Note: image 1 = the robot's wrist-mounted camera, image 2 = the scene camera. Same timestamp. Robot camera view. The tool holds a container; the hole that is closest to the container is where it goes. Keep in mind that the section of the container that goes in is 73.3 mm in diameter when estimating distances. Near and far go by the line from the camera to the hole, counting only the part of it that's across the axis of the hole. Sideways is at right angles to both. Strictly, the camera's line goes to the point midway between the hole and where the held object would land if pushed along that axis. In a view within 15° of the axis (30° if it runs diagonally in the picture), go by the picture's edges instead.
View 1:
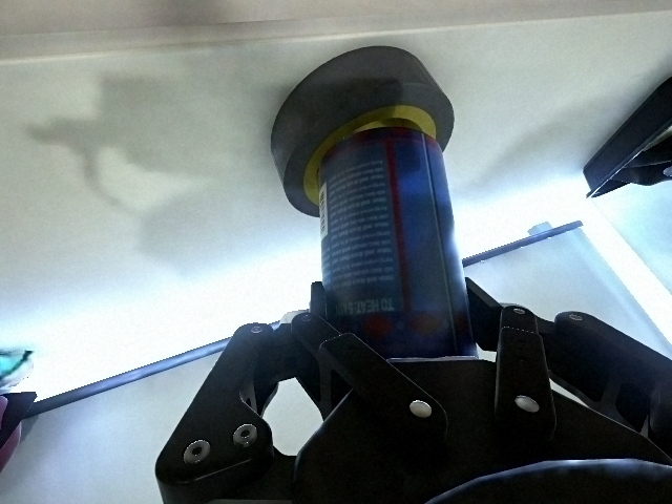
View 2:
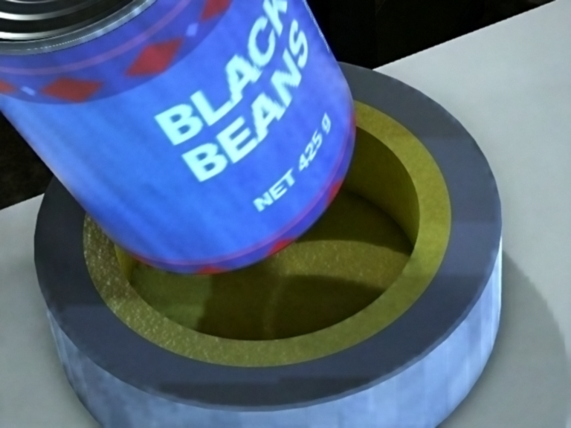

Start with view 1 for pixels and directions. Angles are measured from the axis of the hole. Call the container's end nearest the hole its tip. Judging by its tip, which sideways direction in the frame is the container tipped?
Right
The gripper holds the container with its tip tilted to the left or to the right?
The tip is tilted to the right.
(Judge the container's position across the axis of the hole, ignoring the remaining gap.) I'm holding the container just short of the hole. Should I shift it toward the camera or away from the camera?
I should shift it away from the camera.
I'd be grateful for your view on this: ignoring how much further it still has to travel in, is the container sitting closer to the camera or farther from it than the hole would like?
closer
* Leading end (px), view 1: x=379, y=167
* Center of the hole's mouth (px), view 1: x=370, y=167
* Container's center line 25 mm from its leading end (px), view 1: x=382, y=205
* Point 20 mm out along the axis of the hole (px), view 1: x=382, y=190
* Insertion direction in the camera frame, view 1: [-0.35, -0.86, 0.38]
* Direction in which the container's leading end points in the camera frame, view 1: [-0.04, -0.95, 0.31]
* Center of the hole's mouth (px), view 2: x=266, y=218
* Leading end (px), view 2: x=218, y=145
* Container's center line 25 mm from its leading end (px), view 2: x=187, y=98
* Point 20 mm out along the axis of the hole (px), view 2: x=259, y=165
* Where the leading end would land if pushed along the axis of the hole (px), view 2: x=224, y=183
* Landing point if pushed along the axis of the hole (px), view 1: x=369, y=150
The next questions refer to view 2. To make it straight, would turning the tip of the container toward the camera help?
Yes
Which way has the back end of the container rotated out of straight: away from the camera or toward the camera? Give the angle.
Toward the camera, 13°
